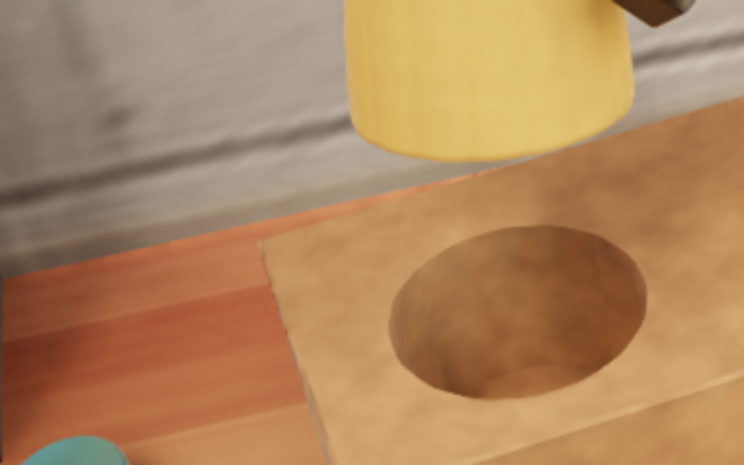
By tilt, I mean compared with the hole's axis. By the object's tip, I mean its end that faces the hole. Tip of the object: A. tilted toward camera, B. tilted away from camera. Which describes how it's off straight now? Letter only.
A
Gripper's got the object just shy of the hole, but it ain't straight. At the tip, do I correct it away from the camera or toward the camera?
Away
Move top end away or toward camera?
toward
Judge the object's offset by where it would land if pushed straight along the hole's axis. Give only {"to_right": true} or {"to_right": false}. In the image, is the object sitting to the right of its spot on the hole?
{"to_right": true}
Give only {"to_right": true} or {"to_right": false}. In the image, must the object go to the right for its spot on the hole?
{"to_right": false}
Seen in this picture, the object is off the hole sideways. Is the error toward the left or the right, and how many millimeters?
Toward the right, 1.9 mm
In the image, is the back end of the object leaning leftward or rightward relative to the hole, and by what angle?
Rightward, 4°
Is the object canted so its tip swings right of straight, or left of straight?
Left
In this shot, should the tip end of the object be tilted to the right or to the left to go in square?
It should be tilted to the right.
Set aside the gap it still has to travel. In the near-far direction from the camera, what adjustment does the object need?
Move it farther from the camera.
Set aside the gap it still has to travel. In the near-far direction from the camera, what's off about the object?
It's too near the camera.
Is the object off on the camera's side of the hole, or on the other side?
the camera's side
